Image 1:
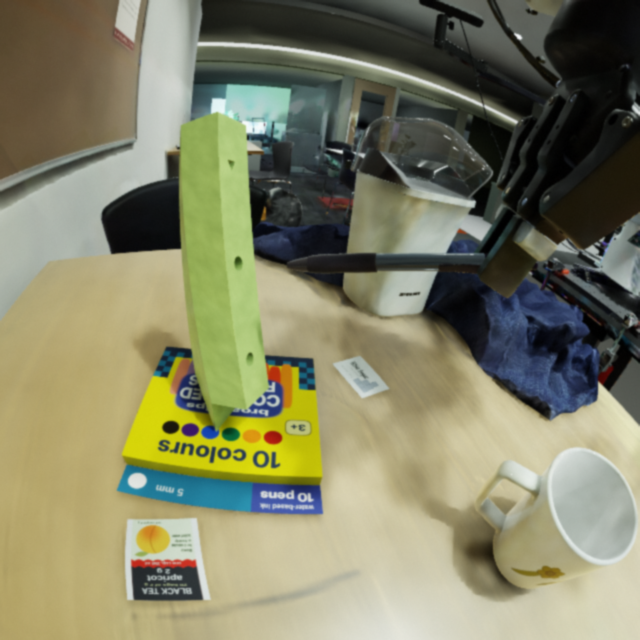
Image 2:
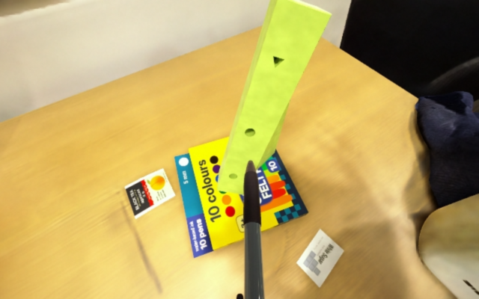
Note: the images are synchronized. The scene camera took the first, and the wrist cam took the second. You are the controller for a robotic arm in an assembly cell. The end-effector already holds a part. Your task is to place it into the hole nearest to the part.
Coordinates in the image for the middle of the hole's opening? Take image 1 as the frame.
(238, 263)
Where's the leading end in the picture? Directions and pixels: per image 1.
(287, 265)
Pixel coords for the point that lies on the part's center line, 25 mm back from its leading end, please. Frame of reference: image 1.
(327, 263)
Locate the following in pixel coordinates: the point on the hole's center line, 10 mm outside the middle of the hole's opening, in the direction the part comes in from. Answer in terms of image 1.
(251, 262)
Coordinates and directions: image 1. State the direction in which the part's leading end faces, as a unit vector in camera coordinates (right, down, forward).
[-0.95, -0.02, 0.32]
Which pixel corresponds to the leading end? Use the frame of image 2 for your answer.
(250, 161)
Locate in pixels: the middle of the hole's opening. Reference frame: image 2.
(250, 132)
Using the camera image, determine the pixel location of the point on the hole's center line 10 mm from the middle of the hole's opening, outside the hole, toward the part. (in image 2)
(250, 139)
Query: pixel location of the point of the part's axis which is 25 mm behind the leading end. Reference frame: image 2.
(251, 187)
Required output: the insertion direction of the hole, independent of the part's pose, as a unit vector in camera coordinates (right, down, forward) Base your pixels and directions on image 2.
[0.02, -0.68, 0.73]
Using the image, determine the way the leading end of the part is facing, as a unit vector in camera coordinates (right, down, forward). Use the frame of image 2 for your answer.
[0.02, -0.68, 0.74]
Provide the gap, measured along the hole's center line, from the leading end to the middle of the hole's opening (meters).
0.0341
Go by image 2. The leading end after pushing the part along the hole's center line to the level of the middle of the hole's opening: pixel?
(249, 135)
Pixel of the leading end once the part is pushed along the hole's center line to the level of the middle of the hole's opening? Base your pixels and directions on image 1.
(239, 268)
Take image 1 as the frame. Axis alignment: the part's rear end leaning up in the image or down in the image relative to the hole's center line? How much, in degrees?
0°
